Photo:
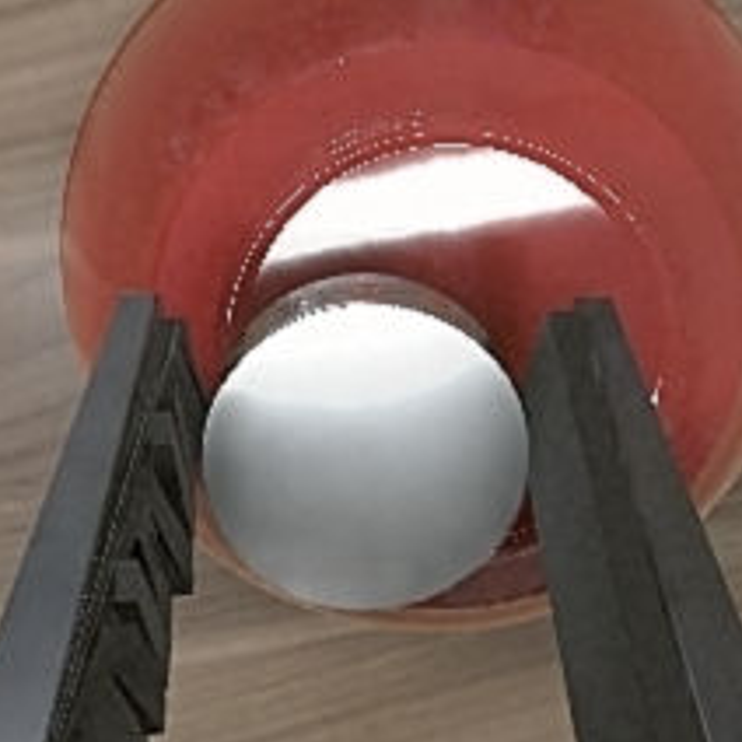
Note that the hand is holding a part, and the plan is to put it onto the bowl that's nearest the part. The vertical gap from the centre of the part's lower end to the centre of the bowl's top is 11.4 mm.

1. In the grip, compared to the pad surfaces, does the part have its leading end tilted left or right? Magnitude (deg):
0°
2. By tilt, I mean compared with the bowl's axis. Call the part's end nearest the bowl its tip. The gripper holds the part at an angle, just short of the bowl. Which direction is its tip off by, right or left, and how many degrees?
Left, 4 degrees
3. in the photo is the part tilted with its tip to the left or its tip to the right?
left
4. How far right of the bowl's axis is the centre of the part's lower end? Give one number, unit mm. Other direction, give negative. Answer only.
-12
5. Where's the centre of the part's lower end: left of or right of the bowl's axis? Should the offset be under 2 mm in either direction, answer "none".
Left
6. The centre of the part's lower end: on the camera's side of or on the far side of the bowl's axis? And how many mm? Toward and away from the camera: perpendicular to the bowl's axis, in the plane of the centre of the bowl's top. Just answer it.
Far side, 4 mm
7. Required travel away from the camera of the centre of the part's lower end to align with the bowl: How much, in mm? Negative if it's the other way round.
-4
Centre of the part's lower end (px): [364, 419]
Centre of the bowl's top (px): [447, 353]
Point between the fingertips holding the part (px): [367, 360]
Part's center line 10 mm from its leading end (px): [367, 453]
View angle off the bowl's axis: 18°
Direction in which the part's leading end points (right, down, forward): [-0.05, -0.20, 0.98]
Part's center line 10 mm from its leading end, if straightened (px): [361, 453]
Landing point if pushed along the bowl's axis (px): [367, 387]
